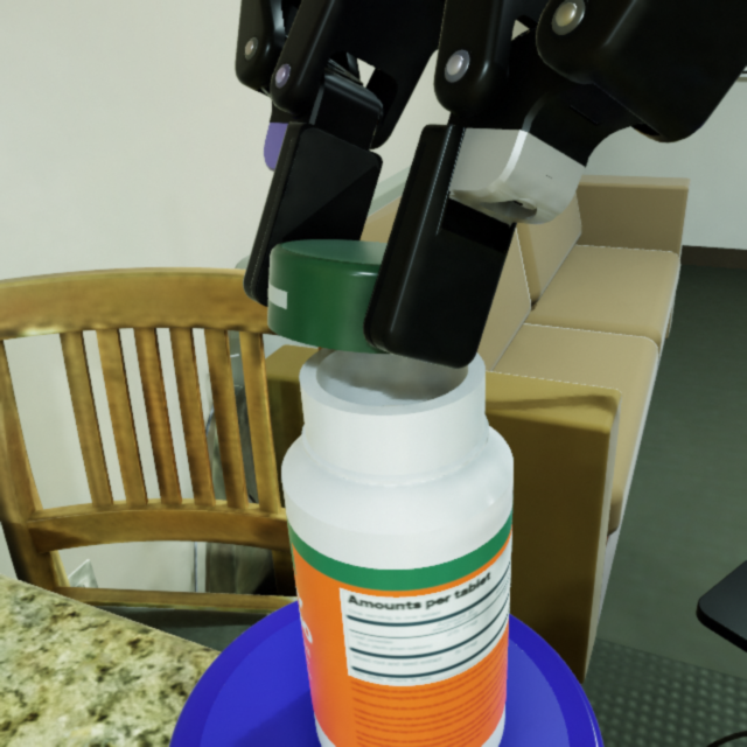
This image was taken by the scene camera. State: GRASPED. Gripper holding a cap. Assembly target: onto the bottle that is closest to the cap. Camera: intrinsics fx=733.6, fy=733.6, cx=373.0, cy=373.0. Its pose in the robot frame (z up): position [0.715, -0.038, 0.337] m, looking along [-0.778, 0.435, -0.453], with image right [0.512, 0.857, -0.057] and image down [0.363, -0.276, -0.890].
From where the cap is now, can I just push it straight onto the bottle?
No. Swing the cap's back end 8° to the left and 10° nearer to the camera, pivoting on its lower end. Shift the cap 4.9 mm to the right. Then push it straight on.
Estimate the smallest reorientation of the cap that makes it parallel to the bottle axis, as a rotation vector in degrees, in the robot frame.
[12, 5, 0]
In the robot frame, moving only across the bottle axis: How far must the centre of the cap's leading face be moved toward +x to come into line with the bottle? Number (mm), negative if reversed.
2.5
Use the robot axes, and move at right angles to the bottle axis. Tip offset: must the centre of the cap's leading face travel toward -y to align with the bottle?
no
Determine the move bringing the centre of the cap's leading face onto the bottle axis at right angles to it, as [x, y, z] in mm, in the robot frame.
[2.5, 4.2, 0.0]
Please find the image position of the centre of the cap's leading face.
[364, 328]
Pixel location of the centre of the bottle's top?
[391, 368]
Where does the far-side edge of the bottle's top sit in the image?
[388, 331]
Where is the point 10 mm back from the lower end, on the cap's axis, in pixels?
[368, 278]
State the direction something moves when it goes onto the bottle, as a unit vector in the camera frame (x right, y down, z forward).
[0.06, 0.89, 0.45]
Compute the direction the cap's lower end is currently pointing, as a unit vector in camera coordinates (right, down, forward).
[-0.08, 0.96, 0.28]
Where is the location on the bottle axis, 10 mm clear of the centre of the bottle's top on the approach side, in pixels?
[389, 323]
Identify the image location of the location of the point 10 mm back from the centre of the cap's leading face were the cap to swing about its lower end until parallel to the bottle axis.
[361, 280]
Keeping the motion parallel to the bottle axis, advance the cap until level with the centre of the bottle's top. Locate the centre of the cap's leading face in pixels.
[367, 369]
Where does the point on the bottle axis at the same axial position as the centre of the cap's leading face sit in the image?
[389, 326]
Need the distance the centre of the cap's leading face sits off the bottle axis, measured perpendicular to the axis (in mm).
4.9
